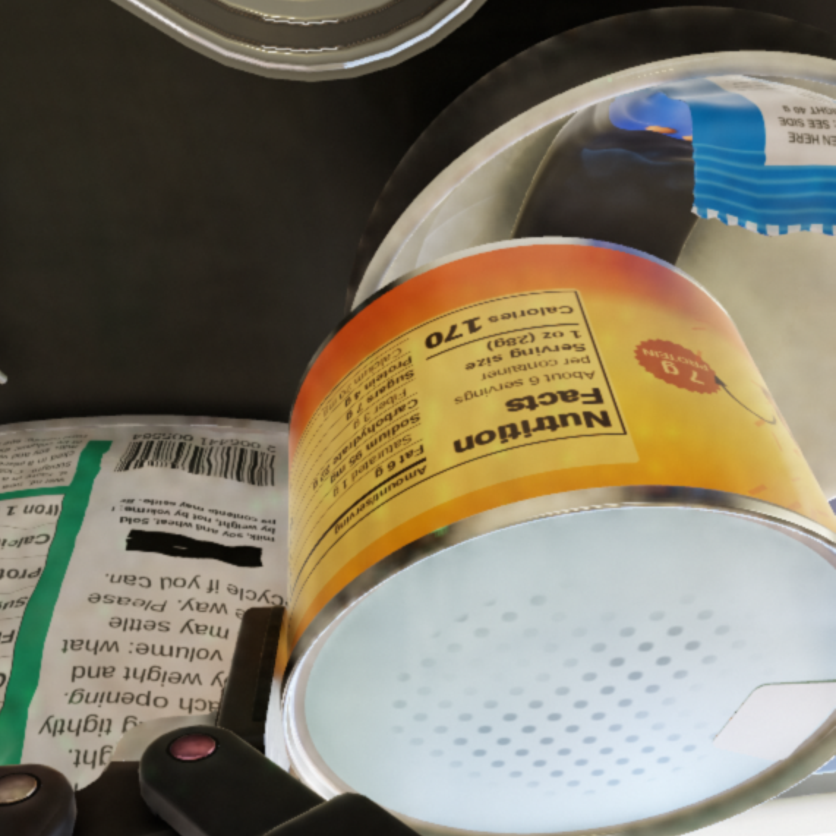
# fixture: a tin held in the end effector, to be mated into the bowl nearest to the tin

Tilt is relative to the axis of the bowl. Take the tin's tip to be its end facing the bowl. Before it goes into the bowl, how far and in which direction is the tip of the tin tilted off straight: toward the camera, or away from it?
2.6° away from the camera
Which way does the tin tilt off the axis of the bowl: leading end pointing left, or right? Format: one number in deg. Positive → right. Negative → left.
-1.5
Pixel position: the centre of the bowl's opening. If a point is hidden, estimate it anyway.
[662, 369]
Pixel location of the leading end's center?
[517, 437]
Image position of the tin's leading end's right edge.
[750, 369]
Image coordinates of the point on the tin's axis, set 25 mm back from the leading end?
[541, 538]
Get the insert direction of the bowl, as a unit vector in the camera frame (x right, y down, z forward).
[-0.04, -0.72, 0.69]
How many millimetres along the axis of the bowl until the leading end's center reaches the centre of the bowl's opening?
7 mm
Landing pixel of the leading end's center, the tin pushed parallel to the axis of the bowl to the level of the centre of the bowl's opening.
[512, 412]
